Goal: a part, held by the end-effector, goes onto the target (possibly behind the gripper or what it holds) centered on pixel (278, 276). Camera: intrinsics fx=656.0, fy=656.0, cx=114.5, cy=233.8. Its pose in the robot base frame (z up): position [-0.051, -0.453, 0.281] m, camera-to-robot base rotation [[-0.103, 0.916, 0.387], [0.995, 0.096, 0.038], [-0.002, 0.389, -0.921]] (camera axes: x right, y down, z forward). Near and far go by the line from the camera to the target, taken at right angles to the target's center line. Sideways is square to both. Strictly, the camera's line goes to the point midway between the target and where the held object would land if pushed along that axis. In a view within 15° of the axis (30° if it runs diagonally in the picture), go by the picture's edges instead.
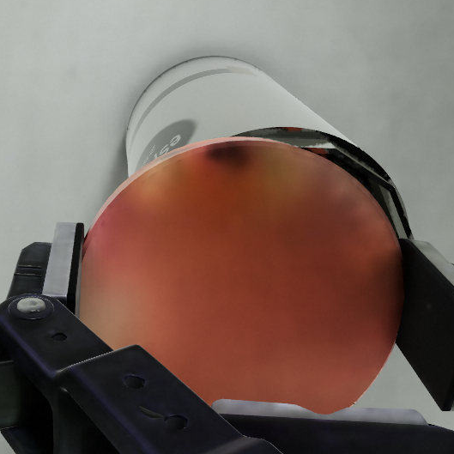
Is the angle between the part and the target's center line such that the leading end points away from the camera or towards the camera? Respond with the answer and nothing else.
Away

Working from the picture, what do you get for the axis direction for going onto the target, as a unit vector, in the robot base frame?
[0.00, 0.00, -1.00]

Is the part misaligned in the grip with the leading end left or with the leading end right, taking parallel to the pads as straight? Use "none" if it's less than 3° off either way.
none

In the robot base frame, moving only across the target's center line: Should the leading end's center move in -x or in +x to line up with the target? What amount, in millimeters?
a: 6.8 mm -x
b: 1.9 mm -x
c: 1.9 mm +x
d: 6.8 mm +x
b

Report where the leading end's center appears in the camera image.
(230, 293)

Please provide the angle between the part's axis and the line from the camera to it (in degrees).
24

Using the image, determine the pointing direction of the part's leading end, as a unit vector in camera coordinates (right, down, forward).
[-0.02, -0.28, 0.96]

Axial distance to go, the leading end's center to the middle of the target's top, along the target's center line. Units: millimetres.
8.0 mm

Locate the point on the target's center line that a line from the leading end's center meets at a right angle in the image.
(285, 291)

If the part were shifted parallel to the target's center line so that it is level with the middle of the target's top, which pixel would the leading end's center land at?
(225, 278)

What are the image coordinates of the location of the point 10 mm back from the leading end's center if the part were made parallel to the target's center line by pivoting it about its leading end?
(237, 314)
